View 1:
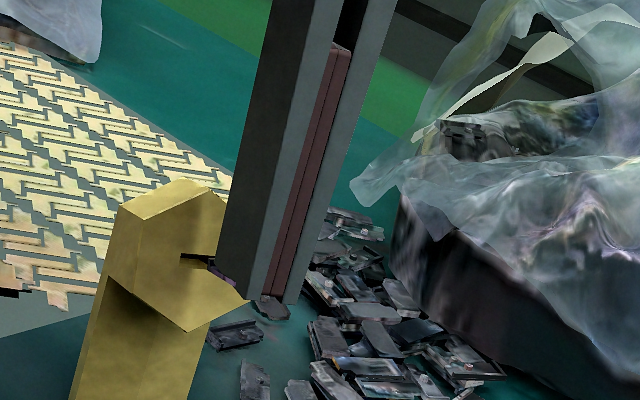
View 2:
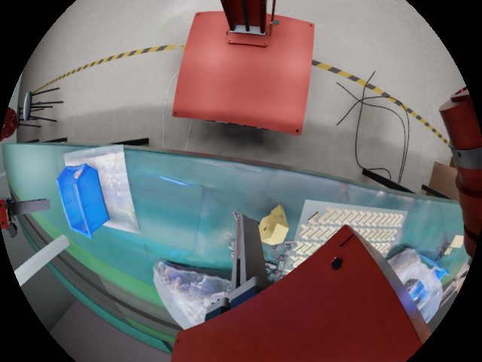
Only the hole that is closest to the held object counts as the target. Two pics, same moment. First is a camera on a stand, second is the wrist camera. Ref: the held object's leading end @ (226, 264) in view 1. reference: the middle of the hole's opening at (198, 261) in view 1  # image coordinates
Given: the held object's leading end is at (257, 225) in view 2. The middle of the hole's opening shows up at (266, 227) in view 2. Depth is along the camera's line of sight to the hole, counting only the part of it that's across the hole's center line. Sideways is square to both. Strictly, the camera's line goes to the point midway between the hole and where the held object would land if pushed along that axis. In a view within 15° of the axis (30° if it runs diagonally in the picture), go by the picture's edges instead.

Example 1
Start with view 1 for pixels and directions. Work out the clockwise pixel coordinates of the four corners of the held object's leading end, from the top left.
(207, 258), (245, 258), (244, 270), (206, 270)
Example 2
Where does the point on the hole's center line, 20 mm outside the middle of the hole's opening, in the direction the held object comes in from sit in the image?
(230, 281)
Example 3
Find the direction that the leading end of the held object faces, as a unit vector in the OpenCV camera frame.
[-0.43, -0.16, 0.89]
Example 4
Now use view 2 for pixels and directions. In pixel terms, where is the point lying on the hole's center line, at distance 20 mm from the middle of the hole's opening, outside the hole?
(253, 221)
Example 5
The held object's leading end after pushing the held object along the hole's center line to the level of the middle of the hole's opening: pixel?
(266, 229)
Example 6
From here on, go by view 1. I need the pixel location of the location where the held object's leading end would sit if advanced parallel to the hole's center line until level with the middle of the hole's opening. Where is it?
(203, 251)
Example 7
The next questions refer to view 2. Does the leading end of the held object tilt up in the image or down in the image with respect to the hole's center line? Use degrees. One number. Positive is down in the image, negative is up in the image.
0
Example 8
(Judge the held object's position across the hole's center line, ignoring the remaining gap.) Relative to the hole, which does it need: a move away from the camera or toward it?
away
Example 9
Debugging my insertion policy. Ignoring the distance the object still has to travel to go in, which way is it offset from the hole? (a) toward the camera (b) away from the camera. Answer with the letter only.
a
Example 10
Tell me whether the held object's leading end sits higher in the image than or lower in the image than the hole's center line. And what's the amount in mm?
lower, 2.1 mm
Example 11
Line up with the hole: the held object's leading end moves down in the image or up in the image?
up
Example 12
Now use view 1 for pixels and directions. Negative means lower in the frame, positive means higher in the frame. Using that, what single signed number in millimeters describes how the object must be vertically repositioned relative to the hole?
-2.7 mm
